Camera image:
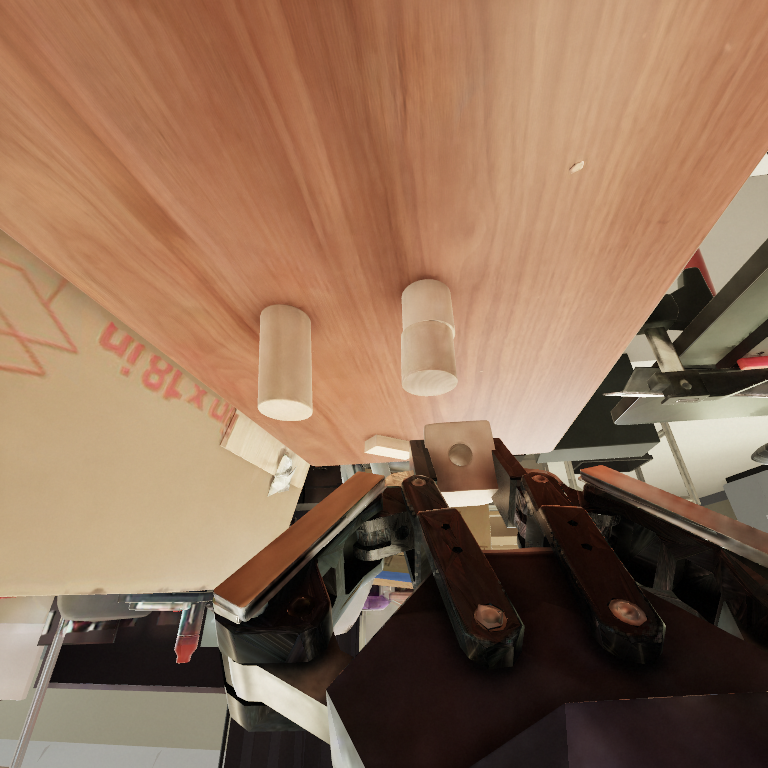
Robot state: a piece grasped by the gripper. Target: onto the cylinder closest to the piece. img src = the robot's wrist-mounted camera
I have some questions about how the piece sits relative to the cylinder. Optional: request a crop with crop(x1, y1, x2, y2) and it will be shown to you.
crop(370, 350, 570, 550)
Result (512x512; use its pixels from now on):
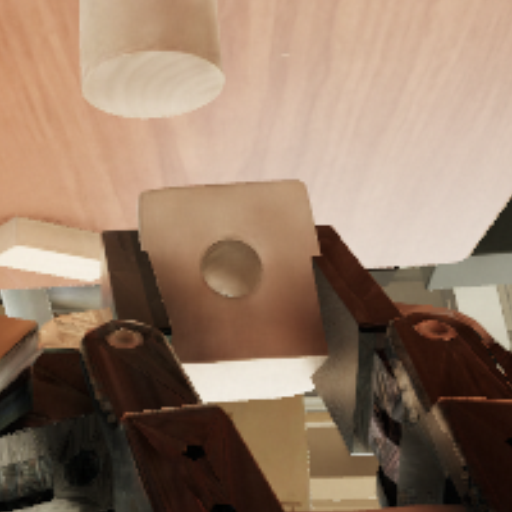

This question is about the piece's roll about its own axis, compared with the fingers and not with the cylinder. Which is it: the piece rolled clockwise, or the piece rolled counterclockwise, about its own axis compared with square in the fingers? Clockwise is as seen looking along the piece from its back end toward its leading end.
counterclockwise

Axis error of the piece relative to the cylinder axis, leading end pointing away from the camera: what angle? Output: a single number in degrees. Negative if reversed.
2

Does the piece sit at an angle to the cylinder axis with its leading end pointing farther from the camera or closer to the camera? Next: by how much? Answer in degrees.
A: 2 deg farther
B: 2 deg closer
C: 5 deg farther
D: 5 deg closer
A

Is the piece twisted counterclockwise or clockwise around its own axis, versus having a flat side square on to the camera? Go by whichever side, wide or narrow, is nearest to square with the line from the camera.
clockwise

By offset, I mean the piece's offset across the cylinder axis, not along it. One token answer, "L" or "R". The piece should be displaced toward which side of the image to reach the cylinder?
L

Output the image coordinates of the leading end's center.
(215, 214)

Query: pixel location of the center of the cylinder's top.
(152, 87)

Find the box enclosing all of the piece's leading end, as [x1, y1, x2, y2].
[135, 176, 306, 247]

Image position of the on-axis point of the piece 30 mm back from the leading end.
(236, 380)

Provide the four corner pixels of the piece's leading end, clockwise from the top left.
(135, 187), (306, 176), (286, 238), (138, 247)

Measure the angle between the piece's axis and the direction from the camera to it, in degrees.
68 deg

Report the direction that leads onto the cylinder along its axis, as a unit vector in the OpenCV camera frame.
[-0.01, -0.88, 0.47]

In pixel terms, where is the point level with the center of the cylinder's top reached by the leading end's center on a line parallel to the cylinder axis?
(202, 81)

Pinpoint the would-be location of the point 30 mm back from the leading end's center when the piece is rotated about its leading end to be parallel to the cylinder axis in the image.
(233, 382)
